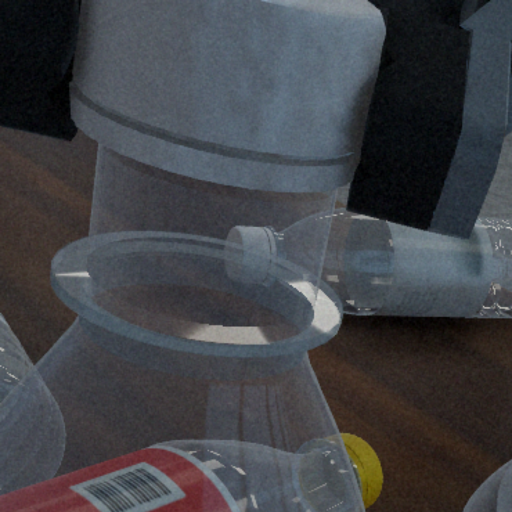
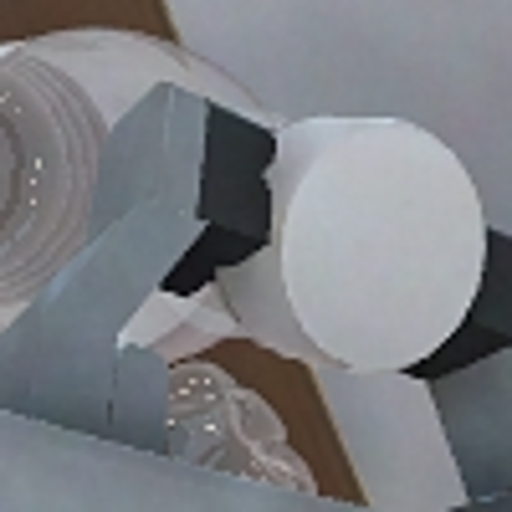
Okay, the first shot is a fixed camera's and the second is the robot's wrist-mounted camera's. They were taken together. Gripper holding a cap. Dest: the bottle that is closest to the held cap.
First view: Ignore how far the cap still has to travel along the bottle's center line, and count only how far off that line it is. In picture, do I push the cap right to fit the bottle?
Yes
